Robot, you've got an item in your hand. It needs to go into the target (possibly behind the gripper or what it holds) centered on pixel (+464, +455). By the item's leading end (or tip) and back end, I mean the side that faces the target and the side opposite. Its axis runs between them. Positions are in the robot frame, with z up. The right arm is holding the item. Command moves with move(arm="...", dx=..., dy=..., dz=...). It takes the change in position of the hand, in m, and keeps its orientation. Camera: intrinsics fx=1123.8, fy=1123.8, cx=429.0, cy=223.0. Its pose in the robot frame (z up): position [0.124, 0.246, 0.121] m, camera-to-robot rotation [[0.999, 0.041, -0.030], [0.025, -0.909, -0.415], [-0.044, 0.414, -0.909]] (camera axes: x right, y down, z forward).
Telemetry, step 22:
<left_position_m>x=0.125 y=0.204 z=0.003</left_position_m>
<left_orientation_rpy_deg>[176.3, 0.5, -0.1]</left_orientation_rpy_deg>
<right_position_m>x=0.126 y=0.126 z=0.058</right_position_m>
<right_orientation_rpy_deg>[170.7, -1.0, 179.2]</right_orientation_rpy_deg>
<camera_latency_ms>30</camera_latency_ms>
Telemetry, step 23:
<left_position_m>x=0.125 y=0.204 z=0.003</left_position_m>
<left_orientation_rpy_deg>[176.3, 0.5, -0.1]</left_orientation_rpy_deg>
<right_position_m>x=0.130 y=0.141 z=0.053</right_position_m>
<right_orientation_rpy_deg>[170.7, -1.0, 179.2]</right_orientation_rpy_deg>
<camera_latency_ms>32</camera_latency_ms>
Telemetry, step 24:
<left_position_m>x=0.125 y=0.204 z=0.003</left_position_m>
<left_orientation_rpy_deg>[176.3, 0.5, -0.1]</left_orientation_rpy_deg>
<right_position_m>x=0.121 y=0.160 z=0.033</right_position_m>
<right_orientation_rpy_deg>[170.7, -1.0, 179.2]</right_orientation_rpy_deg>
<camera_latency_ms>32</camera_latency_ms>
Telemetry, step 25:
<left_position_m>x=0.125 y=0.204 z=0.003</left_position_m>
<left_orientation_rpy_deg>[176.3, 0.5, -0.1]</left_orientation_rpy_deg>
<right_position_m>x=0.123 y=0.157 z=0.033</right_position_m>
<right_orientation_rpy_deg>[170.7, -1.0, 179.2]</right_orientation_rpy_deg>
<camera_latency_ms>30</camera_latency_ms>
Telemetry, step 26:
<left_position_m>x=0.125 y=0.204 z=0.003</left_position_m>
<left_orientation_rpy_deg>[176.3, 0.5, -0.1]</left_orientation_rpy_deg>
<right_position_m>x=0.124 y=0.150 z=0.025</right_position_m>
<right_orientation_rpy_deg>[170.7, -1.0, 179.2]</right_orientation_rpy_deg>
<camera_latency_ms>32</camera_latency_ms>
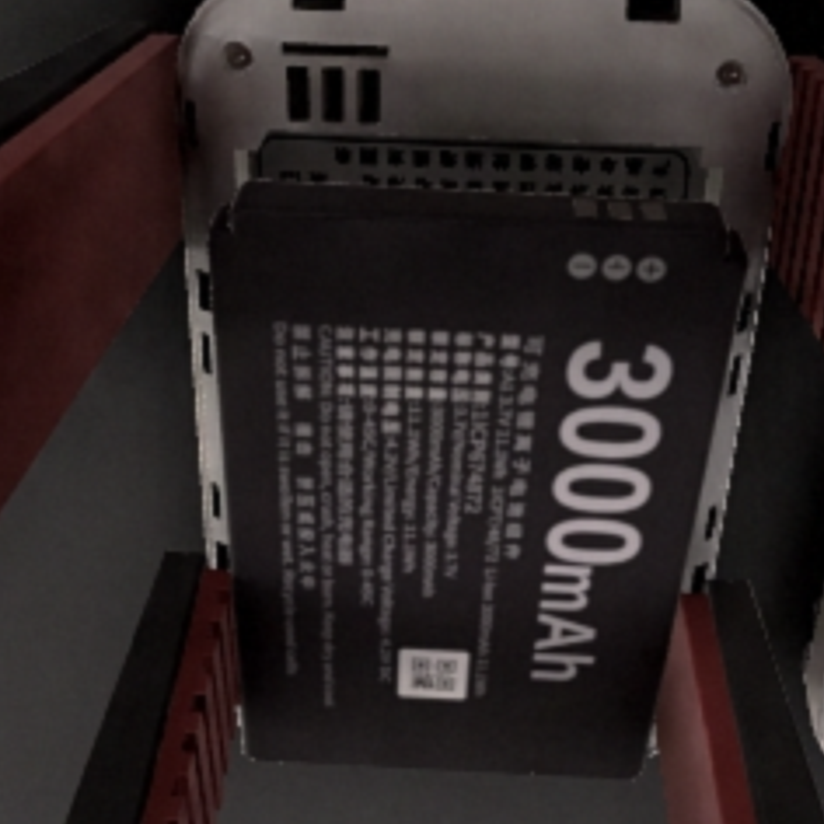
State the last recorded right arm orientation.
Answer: [170.7, -1.0, 179.2]
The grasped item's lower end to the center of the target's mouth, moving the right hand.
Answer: move(arm="right", dx=0.000, dy=0.000, dz=-0.008)
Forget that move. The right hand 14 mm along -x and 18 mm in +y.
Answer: move(arm="right", dx=-0.014, dy=0.018, dz=0.000)
